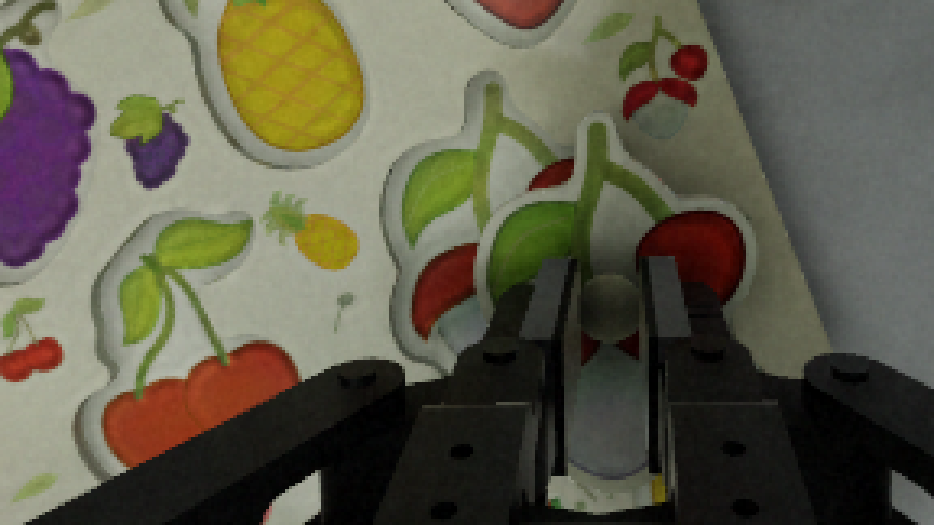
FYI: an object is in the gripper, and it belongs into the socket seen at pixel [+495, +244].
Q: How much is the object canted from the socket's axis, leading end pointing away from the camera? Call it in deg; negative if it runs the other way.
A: 0
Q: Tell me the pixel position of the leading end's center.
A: (603, 302)
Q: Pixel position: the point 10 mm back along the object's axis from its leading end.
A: (602, 321)
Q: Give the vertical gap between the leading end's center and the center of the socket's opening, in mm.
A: 21.8
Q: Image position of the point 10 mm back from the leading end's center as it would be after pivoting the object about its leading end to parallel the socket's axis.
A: (601, 321)
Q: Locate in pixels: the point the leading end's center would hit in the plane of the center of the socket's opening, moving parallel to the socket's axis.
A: (606, 268)
